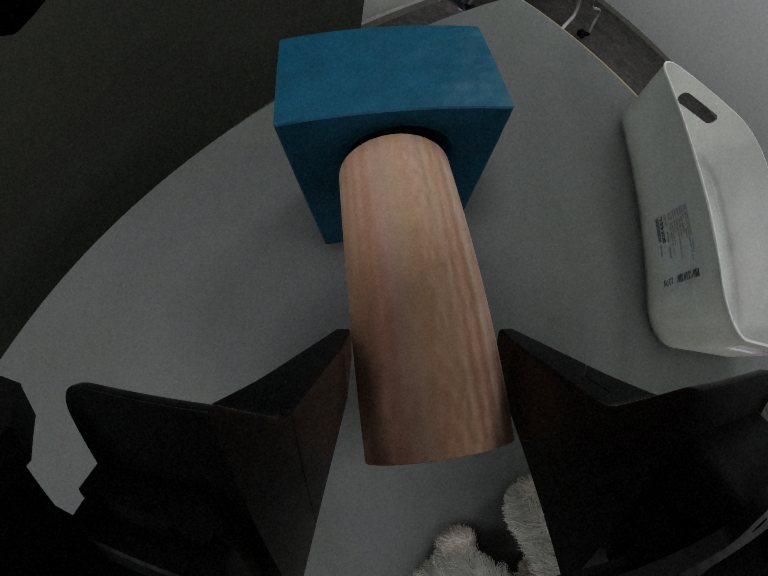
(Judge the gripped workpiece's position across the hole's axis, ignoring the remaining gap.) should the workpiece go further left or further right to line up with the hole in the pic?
further right
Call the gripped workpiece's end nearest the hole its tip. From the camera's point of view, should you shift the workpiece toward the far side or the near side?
The far side
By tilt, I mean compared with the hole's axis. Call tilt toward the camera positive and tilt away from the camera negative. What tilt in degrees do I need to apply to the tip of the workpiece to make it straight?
+10.8°
